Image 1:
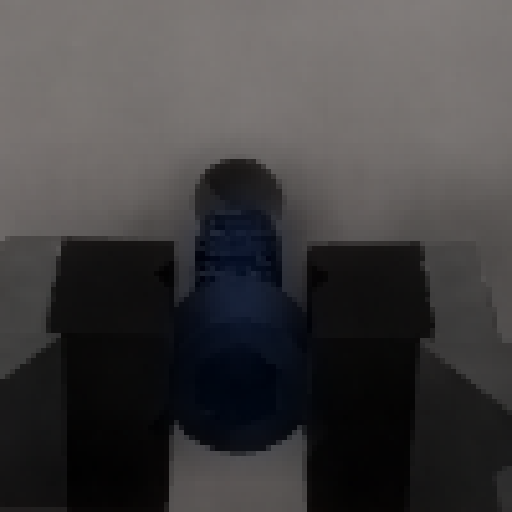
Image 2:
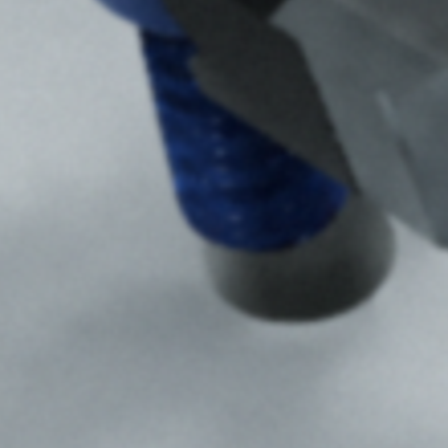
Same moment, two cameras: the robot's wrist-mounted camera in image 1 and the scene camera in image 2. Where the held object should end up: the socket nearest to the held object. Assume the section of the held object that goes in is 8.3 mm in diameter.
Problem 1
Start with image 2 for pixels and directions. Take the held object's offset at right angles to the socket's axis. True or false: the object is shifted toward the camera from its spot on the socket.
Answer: True

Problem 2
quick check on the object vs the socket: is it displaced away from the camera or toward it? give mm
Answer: toward the camera, 2 mm

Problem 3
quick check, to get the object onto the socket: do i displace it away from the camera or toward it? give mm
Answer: away from the camera, 2 mm

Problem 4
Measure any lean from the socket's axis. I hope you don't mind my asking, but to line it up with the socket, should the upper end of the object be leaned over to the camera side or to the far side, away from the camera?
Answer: Far side

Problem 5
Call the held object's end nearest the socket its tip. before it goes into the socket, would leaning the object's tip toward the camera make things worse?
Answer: no

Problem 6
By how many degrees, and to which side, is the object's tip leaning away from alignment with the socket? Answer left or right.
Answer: 3.0 degrees, right

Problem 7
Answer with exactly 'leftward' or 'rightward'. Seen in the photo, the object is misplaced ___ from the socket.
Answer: leftward

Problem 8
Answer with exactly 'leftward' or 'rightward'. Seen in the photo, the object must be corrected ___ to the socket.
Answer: rightward
